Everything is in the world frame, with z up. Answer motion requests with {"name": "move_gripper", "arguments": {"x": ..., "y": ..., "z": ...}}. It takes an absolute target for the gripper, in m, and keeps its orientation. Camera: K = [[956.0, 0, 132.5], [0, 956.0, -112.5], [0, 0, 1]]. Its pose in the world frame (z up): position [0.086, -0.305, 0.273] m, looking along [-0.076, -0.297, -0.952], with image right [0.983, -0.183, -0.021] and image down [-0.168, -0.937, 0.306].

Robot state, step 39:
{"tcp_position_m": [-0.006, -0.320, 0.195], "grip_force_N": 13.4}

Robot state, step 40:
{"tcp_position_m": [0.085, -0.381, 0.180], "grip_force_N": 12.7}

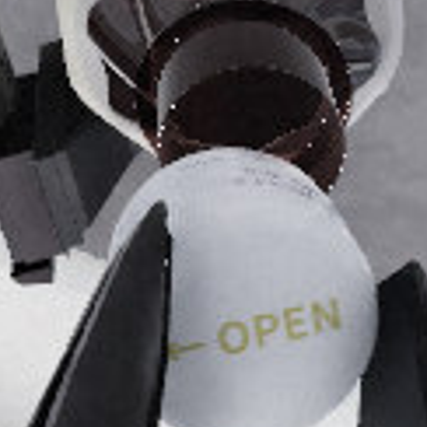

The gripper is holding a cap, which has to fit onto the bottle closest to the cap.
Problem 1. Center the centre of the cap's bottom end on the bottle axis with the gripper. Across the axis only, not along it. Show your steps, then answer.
Now at [0.085, -0.381, 0.180]
Move by [0.005, 0.011, 0.000]
x: 0.085 + 0.005 = 0.090
y: -0.381 + 0.011 = -0.370
z: 0.180 + 0.000 = 0.180
Answer: {"name": "move_gripper", "arguments": {"x": 0.090, "y": -0.370, "z": 0.180}}
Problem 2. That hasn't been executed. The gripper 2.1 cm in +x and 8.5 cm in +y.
{"name": "move_gripper", "arguments": {"x": 0.106, "y": -0.296, "z": 0.180}}
